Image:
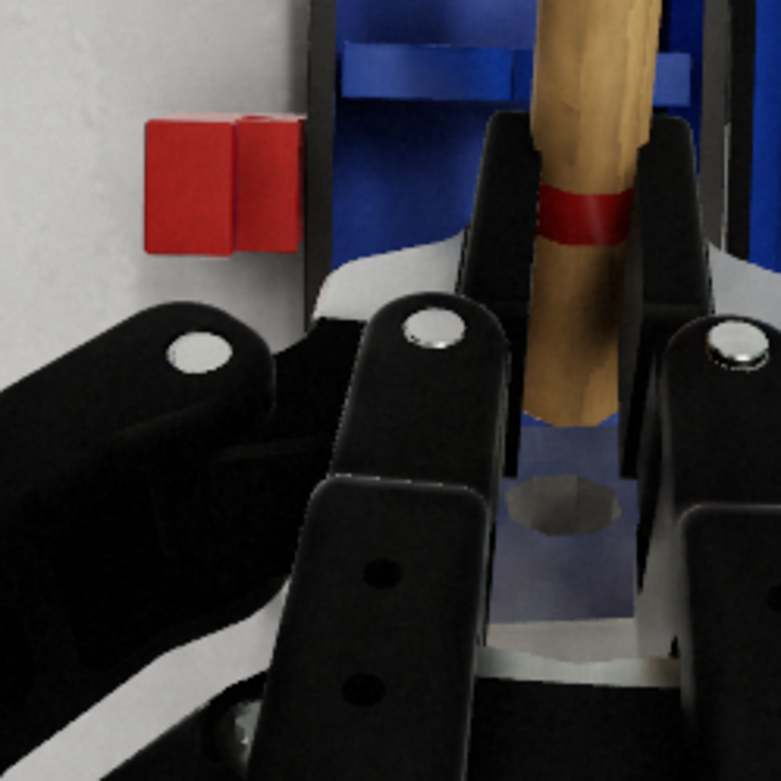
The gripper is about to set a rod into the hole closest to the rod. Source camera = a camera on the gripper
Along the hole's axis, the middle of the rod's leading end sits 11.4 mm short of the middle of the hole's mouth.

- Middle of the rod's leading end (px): (568, 402)
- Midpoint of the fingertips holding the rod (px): (582, 190)
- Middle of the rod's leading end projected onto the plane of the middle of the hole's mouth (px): (563, 485)
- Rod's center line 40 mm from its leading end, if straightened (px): (589, 67)
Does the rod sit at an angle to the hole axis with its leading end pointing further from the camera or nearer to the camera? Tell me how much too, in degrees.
Further, 4°
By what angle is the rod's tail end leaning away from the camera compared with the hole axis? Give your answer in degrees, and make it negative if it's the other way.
-4
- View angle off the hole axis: 58°
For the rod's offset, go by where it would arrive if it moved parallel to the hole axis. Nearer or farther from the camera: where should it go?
nearer
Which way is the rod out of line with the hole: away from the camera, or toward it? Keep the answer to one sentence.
It is out of line away from the camera.
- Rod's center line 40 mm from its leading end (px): (593, 74)
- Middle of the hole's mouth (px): (562, 504)
